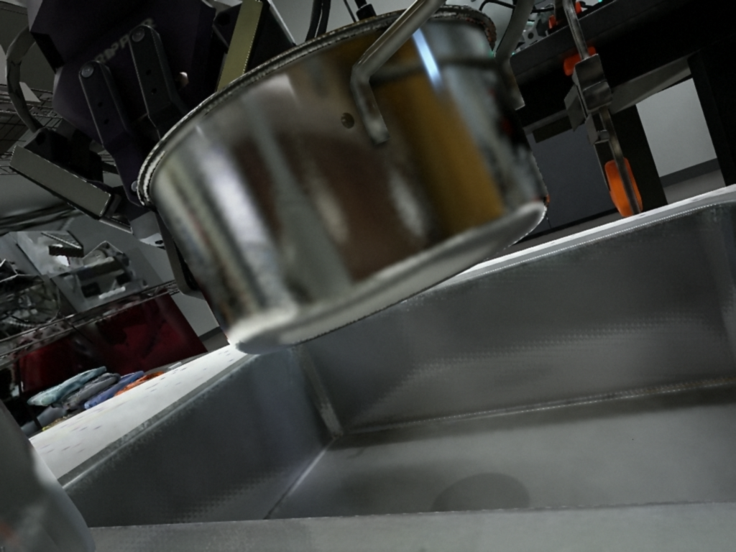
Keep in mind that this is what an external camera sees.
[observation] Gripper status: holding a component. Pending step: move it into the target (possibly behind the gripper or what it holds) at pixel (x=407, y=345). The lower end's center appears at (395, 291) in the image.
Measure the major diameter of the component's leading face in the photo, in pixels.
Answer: 305 px

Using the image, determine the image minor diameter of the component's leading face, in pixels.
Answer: 23 px

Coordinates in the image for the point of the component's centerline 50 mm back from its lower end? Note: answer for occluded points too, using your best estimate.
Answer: (336, 164)

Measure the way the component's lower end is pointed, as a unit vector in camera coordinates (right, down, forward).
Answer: [0.42, 0.91, 0.01]

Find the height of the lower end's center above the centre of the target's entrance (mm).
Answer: 17.1 mm

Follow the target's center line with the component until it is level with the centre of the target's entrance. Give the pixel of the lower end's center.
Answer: (413, 334)

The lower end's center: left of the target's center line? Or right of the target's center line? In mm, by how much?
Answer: Right, 3.3 mm

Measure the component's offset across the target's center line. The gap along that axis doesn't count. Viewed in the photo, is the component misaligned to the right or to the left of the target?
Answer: Right

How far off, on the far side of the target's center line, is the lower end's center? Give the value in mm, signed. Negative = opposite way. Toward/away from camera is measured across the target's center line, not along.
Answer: 10.3

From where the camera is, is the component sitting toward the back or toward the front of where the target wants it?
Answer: back

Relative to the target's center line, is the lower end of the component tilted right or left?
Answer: Right

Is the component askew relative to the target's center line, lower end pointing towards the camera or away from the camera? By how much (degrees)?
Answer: Towards, 5.2 degrees

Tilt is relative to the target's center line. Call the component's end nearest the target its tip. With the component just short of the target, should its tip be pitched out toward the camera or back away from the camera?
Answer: Back away from the camera
